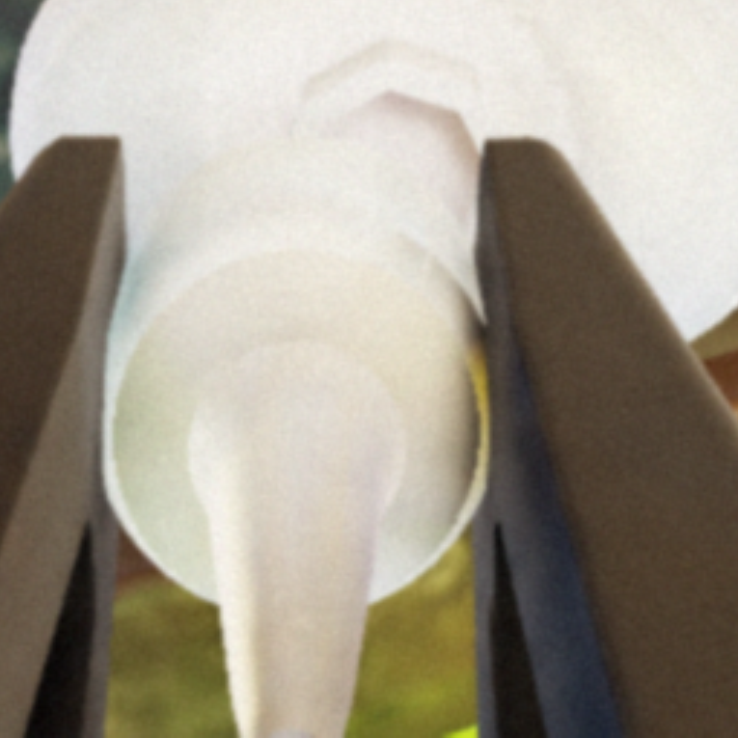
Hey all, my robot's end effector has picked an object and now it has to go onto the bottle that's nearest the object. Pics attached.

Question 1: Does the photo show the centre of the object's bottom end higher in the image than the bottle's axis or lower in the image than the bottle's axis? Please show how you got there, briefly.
Leading end at (299, 323), bottle at (397, 188)
Gap along the axis ≈ 13.7 mm
Pushed straight on, it lands at (309, 250)
Its miss has a component of 62.1 px toward the bottom of the picture
Scale that way ≈ 20.98 px/mm
Offset = 62.1 / 20.98 = 3.0 mm
Final answer: Lower

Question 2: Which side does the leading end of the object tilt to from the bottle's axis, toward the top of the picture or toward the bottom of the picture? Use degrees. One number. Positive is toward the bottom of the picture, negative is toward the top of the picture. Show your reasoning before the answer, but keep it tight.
Leading end at (299, 323)
30 mm back along its center line: (292, 677)
If it were straight, that would be at (262, 568)
The difference has a component of 111.2 px toward the bottom of the picture
At about 33.17 px/mm, that's 111.2 / 33.17 = 3.4 mm
Its rear end leans asin(3.4 / 30) = 7° that way, so its leading end points toward the top of the picture
Final answer: -7

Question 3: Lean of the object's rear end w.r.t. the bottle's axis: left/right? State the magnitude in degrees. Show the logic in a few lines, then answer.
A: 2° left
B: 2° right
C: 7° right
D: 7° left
Leading end at (299, 323)
30 mm back along its center line: (292, 677)
If it were straight, that would be at (262, 568)
The difference has a component of 30.1 px right
At about 31.41 px/mm, that's 30.1 / 31.41 = 1.0 mm
Its rear end leans asin(1.0 / 30) = 2° that way, so its leading end points left
Final answer: B
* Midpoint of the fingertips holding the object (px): (301, 247)
